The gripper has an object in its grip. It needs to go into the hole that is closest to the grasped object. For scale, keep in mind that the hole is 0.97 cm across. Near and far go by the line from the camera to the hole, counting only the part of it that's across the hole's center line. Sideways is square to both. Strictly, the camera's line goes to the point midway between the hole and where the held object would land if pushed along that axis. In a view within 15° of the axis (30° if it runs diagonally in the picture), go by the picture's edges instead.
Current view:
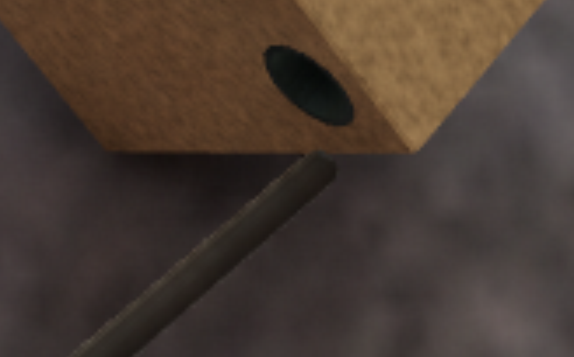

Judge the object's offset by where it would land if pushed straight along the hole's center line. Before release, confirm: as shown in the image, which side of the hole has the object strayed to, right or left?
Right
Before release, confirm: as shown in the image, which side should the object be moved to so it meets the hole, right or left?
Left
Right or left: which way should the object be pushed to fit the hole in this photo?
It should be pushed to the left.
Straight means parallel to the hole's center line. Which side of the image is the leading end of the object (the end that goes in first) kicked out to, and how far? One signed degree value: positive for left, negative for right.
-8.2°
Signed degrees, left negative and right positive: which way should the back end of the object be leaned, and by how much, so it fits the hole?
+8.2°
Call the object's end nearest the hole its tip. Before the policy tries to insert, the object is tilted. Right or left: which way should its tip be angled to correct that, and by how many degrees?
Left, 8.2 degrees
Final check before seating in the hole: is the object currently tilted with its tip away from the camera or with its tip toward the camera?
It is tilted with its tip 5.5° toward the camera.
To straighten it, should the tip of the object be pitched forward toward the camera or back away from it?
The tip should be pitched back away from the camera.
